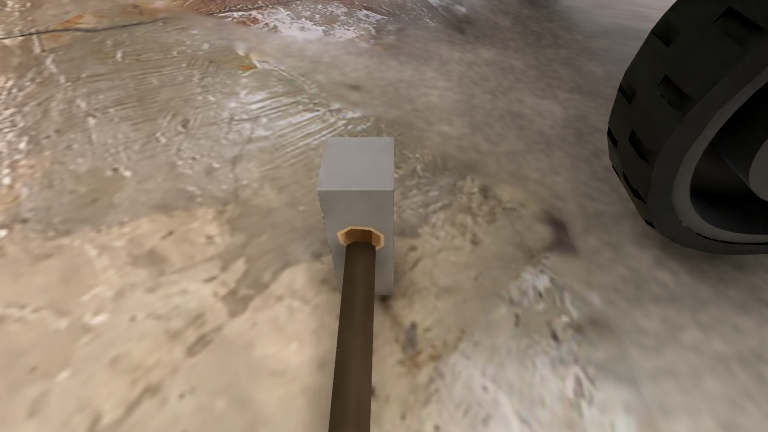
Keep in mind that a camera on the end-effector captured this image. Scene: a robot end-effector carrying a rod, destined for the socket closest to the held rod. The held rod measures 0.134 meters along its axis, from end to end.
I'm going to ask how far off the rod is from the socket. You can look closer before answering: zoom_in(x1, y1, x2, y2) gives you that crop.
zoom_in(300, 190, 440, 330)
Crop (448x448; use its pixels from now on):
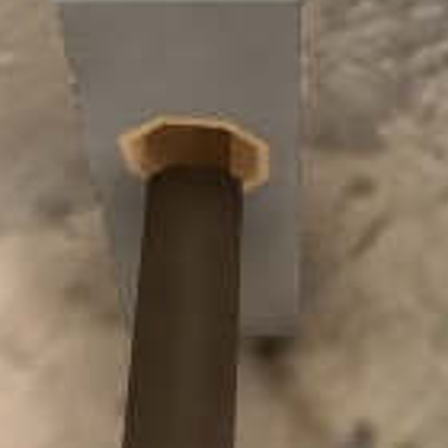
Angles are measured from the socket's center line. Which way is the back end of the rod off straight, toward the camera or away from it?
Away from the camera, by 2°.
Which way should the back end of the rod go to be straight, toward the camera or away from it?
Toward the camera, by 2°.
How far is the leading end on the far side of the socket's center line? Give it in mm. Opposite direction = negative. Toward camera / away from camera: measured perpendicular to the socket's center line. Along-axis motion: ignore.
5.0
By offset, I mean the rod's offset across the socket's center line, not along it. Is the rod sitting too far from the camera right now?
Yes
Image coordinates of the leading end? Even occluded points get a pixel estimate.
(196, 187)
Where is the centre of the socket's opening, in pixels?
(195, 159)
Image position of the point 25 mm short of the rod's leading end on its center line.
(183, 386)
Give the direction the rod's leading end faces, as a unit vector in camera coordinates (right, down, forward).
[0.02, -0.78, 0.62]
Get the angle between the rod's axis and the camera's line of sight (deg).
57 deg
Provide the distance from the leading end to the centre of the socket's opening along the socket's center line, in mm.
0.4 mm
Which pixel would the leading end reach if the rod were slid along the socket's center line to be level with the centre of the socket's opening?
(196, 184)
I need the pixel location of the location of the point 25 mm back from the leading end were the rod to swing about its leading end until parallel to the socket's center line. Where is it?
(182, 382)
